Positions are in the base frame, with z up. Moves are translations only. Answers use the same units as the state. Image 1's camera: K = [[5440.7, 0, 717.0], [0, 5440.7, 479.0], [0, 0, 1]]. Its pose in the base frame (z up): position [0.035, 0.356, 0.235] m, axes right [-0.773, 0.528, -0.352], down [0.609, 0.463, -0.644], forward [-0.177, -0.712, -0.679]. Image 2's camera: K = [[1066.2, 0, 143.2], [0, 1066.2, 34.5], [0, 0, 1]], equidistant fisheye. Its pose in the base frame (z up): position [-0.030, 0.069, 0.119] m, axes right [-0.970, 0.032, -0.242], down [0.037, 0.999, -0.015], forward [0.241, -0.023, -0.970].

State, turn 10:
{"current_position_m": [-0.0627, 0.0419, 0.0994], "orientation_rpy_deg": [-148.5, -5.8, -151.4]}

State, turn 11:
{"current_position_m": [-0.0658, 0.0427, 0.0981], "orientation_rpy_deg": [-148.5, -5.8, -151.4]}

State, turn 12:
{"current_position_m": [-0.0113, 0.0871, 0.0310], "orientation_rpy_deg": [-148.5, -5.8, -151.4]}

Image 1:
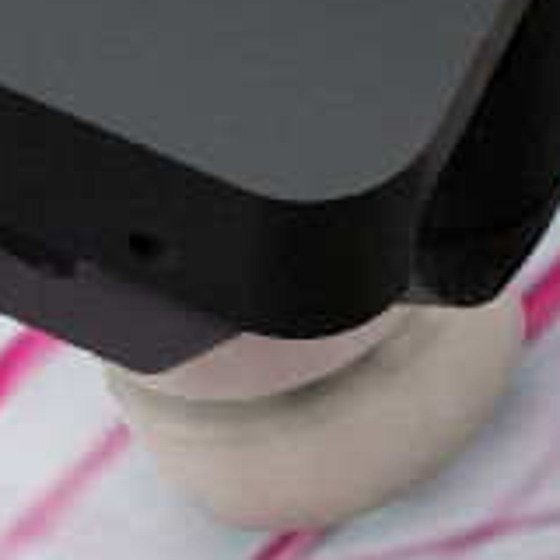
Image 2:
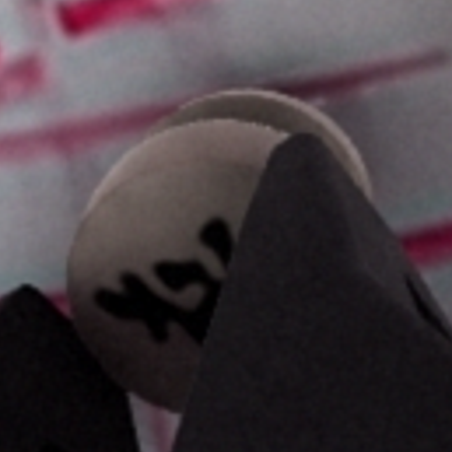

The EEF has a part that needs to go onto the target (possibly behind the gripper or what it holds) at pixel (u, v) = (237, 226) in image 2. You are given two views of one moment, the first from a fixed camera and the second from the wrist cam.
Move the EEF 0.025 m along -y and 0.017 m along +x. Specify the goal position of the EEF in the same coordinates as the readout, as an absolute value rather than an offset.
[0.0057, 0.0621, 0.0310]
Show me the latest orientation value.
[-148.5, -5.8, -151.4]
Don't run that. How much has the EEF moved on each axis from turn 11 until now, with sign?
[0.0545, 0.0444, -0.0671]
